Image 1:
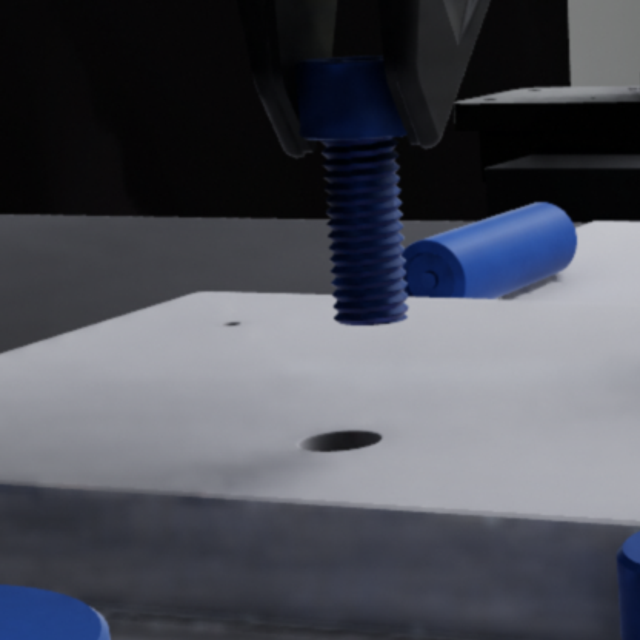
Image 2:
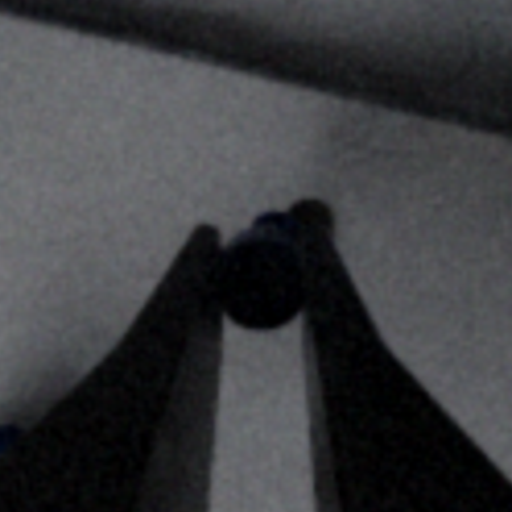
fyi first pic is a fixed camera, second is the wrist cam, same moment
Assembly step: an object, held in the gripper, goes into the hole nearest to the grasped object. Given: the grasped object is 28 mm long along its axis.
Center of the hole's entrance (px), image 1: [340, 440]
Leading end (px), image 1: [371, 319]
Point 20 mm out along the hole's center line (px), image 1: [325, 263]
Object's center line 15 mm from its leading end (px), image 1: [362, 182]
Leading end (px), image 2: [274, 234]
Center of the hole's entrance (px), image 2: [309, 225]
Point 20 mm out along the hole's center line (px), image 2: [306, 253]
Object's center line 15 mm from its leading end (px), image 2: [267, 259]
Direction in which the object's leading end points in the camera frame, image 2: [0.09, -0.23, 0.97]
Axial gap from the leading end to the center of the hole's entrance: 14.0 mm
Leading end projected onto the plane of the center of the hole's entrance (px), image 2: [279, 216]
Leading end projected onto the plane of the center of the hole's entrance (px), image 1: [381, 442]
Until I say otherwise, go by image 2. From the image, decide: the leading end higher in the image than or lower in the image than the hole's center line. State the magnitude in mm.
1.4 mm higher
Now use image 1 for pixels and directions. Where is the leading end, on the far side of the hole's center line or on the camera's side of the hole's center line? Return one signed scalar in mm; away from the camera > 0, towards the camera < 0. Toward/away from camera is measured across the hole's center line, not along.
-2.9
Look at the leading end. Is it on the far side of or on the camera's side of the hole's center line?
Camera's side
